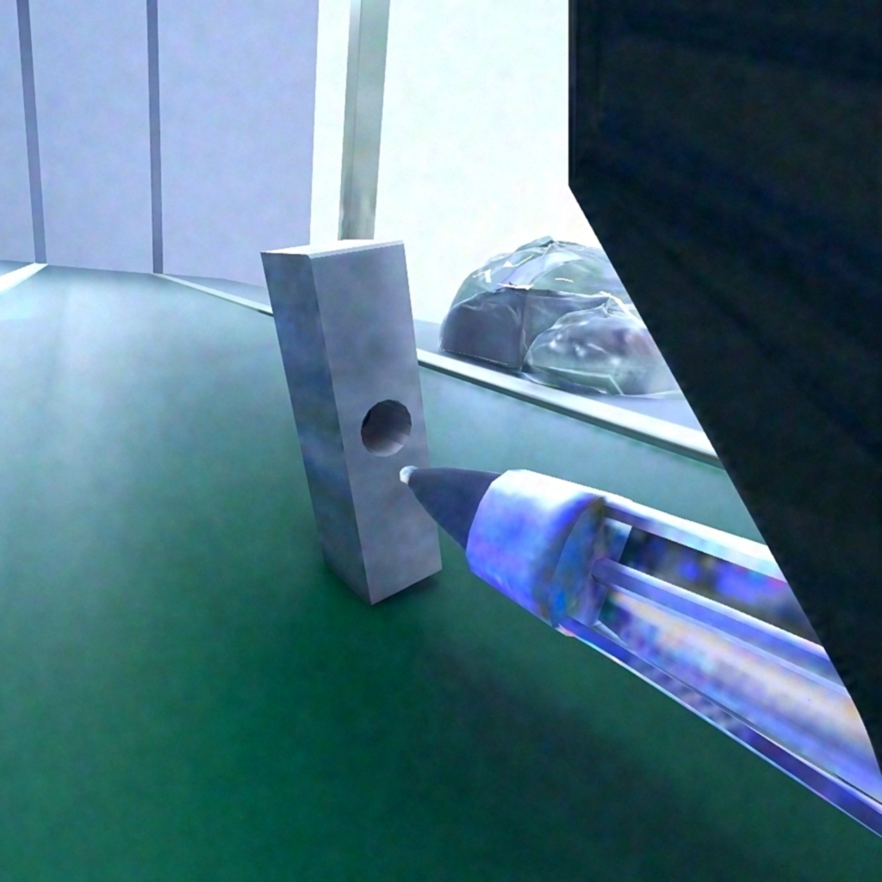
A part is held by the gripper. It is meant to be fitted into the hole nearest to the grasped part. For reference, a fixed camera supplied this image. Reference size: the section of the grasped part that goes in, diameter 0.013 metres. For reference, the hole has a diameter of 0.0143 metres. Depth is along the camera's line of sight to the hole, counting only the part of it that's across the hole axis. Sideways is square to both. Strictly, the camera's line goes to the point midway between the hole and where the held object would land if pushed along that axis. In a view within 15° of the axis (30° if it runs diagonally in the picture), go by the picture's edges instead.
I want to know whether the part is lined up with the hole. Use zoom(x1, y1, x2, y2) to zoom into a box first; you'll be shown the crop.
zoom(230, 240, 630, 640)
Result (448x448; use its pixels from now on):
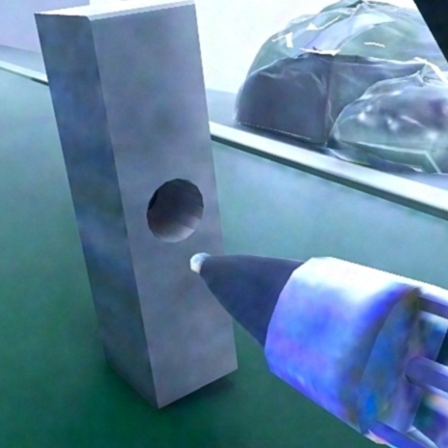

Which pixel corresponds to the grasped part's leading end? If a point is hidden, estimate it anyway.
(195, 261)

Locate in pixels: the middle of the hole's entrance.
(175, 210)

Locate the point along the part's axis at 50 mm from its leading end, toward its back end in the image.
(405, 363)

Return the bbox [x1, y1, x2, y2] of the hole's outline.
[146, 178, 203, 242]

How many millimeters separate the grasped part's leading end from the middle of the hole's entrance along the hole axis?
20.3 mm

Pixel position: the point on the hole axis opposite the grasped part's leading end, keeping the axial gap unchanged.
(229, 236)

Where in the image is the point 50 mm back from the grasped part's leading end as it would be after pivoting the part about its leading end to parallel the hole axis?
(397, 373)

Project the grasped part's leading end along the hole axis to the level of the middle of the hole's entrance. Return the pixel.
(144, 232)

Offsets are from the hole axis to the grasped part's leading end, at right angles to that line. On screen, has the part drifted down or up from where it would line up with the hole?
Down

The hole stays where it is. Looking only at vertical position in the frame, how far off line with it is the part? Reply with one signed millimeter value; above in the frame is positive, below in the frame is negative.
-7.3 mm

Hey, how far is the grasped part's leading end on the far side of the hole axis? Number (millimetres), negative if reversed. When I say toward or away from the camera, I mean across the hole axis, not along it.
-4.7

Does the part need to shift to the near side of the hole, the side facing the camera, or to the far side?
far

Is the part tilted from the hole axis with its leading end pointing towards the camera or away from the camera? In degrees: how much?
Towards, 0.9°

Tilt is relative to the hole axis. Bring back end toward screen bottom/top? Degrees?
Toward screen bottom, 1.9°

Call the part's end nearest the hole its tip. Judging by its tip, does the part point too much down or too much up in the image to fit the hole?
down

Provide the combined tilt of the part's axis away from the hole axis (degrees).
2.1°
